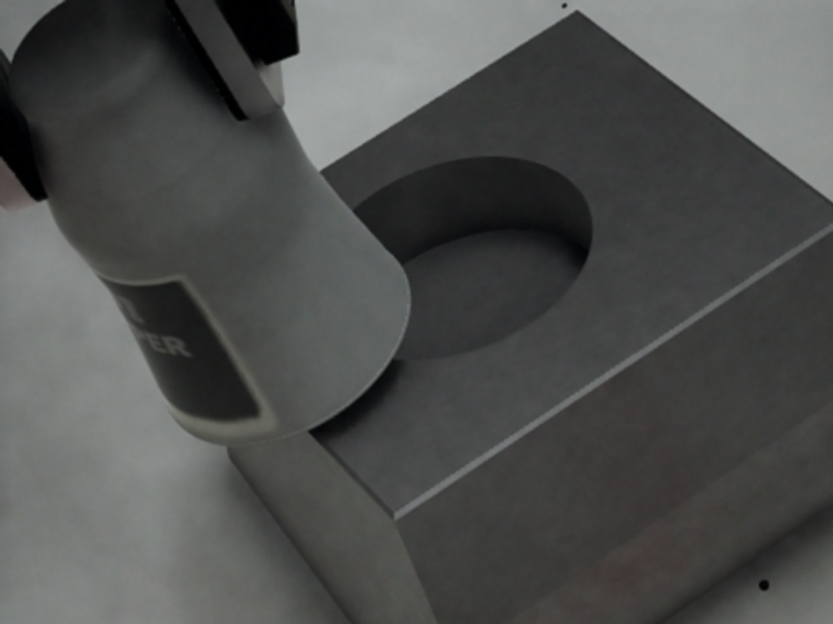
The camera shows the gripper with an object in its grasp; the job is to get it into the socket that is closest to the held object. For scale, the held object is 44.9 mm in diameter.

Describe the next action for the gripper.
Tilt the object's back end 8 degrees right, pivoting on its leading end. Shift the object 30.7 mm right and 9.6 mm to the far side. Then guide it straight in.
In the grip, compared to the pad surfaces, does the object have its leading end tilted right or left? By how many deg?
0 degrees
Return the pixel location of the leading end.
(285, 338)
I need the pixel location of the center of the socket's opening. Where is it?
(451, 255)
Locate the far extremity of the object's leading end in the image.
(254, 256)
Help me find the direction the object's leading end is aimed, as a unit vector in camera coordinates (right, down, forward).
[0.37, 0.62, 0.69]
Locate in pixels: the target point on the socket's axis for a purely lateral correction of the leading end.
(443, 234)
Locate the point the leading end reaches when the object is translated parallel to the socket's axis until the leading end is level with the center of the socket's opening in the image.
(294, 358)
